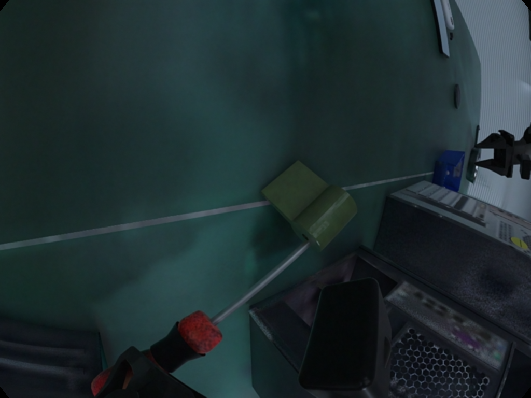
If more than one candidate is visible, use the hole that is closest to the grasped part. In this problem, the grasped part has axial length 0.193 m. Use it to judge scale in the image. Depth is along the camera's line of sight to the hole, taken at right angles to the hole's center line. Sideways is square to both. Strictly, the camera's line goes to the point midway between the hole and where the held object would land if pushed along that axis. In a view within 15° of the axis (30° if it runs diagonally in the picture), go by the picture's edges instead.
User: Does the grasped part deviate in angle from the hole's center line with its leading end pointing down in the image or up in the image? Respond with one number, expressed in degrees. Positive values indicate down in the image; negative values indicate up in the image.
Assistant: +1

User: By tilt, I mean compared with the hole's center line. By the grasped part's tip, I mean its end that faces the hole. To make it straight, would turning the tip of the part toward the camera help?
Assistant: Yes

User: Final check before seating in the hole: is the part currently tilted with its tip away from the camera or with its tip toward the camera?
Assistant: It is tilted with its tip 11° away from the camera.

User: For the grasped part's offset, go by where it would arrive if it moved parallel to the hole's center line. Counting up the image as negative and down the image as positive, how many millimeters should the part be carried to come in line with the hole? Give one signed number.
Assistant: -5 mm

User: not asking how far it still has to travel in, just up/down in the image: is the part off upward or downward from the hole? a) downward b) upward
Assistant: a

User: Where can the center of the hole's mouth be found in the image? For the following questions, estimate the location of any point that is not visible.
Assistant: x=305, y=237

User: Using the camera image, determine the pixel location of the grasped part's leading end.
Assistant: x=308, y=242

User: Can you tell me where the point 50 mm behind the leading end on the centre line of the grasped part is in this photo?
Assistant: x=256, y=288

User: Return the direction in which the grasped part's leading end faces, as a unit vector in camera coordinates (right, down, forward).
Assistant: [0.74, -0.54, 0.40]

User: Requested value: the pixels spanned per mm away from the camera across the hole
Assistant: 0.3

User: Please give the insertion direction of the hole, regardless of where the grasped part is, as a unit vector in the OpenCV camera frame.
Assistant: [0.74, -0.63, 0.23]

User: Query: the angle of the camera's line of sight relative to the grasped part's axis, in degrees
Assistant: 65°

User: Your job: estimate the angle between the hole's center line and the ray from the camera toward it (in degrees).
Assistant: 75°

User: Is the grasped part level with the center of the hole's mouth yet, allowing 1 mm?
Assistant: Yes

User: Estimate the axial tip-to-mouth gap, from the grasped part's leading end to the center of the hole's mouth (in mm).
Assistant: 1 mm

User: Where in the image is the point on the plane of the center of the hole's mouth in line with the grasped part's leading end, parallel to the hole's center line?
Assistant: x=309, y=241

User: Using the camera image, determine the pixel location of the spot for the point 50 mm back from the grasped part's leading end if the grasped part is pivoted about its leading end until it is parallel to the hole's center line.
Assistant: x=257, y=289
